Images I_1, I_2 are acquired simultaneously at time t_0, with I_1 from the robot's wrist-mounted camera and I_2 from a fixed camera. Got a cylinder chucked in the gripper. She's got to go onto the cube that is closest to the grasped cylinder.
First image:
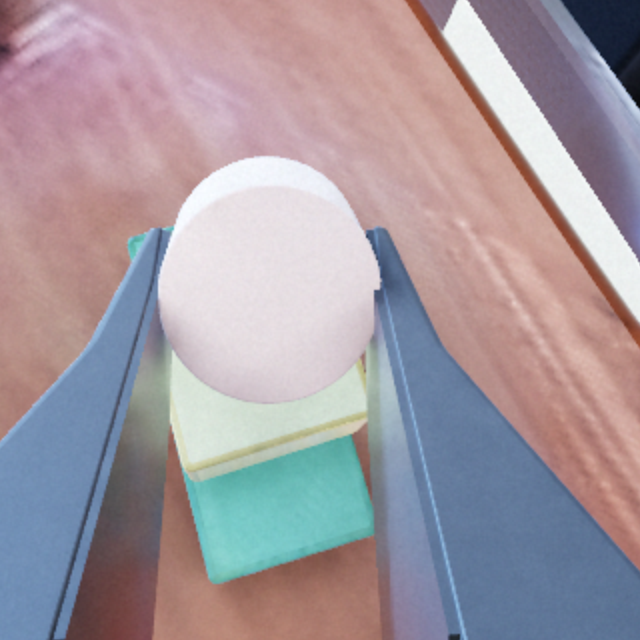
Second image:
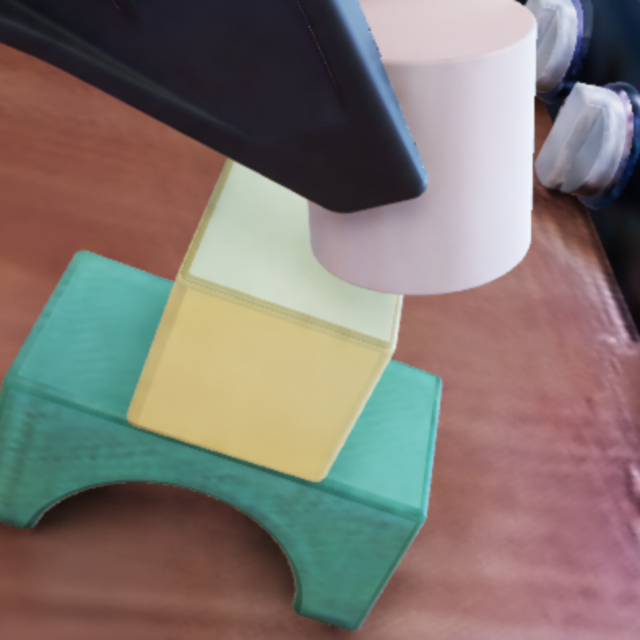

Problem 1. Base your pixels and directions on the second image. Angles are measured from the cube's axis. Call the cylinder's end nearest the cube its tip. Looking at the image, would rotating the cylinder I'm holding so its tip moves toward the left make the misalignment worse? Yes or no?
No

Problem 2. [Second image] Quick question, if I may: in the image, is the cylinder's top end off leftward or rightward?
It is off 24° leftward.

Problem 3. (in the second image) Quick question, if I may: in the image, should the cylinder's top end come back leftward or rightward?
It should come back 24° rightward.

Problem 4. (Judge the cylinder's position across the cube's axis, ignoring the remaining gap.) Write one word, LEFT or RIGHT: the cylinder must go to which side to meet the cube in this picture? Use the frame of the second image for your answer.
LEFT

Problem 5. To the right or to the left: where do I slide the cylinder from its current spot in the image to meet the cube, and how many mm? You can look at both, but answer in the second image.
To the left, 13 mm

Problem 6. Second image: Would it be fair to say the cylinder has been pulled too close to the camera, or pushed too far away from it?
pulled

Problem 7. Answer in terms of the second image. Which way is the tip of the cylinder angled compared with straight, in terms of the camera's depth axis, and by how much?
Toward the camera, 5°

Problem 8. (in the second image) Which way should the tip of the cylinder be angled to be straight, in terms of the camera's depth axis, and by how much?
Away from the camera, 5°

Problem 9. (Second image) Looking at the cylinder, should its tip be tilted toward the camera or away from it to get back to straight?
away
